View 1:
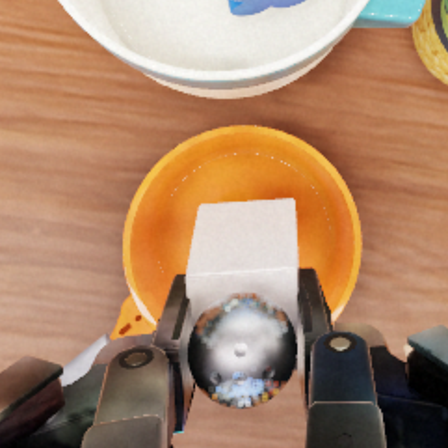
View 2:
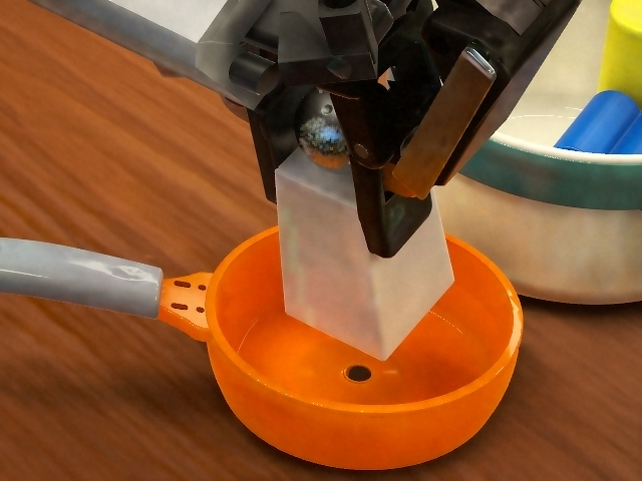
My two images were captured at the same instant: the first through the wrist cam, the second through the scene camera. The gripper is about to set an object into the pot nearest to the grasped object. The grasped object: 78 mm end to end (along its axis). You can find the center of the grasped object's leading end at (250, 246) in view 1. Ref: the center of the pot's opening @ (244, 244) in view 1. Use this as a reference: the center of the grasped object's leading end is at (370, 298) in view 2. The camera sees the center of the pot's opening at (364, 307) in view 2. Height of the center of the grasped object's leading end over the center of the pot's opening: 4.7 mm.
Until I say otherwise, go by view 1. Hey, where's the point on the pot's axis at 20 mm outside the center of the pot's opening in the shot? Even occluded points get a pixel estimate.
(243, 250)
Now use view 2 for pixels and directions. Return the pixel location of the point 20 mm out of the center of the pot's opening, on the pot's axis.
(368, 250)
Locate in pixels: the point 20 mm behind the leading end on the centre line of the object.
(363, 249)
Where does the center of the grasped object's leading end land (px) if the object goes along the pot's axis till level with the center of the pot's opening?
(369, 311)
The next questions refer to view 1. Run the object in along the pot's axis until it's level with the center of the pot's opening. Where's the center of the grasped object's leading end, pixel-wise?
(250, 244)
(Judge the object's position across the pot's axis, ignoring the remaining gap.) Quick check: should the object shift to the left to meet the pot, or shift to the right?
It should shift to the left.
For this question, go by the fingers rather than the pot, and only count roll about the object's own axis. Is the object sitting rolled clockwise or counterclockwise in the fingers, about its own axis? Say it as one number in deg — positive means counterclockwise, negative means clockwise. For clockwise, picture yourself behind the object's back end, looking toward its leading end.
1.4
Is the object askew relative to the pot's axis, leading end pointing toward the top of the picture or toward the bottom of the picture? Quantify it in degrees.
14.2 degrees up
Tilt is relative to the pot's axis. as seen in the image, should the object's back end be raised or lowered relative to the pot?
it should be raised.
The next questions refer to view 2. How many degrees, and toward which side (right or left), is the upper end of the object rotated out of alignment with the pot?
8.8° to the left
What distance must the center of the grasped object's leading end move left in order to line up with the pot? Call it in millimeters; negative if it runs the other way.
1.5
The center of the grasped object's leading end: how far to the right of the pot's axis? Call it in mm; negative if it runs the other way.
1.5
